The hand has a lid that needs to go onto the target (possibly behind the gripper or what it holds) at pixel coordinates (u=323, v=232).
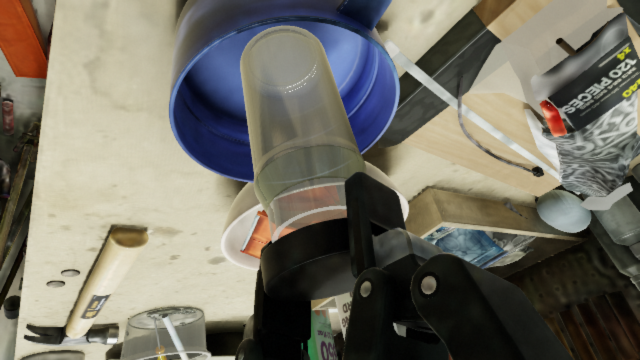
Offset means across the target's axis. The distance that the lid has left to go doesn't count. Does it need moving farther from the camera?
Yes.
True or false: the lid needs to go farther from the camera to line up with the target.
True
